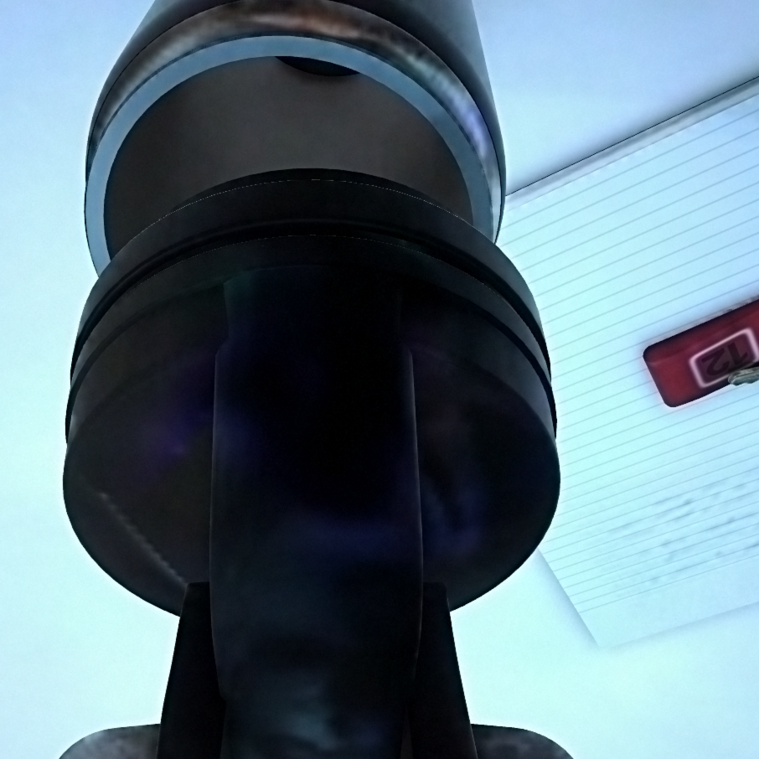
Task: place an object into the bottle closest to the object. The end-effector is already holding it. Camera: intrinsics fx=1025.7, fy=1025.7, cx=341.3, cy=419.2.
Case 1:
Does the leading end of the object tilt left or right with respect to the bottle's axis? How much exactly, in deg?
Left, 5°
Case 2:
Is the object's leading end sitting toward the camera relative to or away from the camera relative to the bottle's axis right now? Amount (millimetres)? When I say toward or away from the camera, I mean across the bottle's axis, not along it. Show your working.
Leading end at [311, 339], bottle at [288, 241]
Gap along the axis ≈ 25.7 mm
Pushed straight in, it lands at [319, 266]
Its miss has a component of 19.7 px away from the camera
Scale that way ≈ 4.64 px/mm
Offset = 19.7 / 4.64 = 4.2 mm
So: Away, 4.2 mm
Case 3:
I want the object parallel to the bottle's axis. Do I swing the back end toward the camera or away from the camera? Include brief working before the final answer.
If it were straight, the object would be seen about 33° from end-on
It's seen about 43° from end-on
Its back end leans 43 - 33 = 10° away from the camera, so its leading end points toward the camera
So: Toward
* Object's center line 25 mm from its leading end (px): [312, 449]
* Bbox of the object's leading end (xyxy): [108, 168, 512, 466]
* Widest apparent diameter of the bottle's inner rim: 373 px
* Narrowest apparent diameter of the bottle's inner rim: 332 px
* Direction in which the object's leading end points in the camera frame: [-0.03, -0.74, 0.67]
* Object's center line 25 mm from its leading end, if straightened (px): [301, 428]
